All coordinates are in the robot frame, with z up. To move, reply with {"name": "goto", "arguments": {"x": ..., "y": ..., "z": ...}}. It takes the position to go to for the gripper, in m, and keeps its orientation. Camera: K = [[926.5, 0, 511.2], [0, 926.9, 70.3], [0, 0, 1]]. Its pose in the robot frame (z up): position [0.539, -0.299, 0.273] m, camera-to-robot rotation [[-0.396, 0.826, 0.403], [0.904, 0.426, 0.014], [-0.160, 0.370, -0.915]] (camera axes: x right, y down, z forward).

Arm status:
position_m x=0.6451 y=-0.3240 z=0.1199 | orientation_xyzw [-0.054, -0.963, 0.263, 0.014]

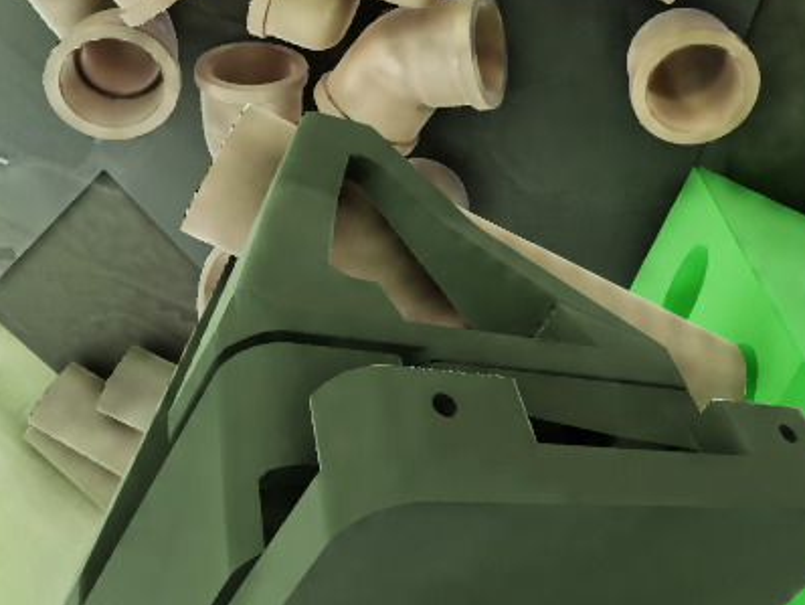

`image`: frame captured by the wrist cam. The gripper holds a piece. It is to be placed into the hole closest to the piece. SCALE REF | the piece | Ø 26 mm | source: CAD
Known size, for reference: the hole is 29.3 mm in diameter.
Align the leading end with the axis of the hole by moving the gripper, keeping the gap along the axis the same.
{"name": "goto", "arguments": {"x": 0.6445, "y": -0.3240, "z": 0.1215}}
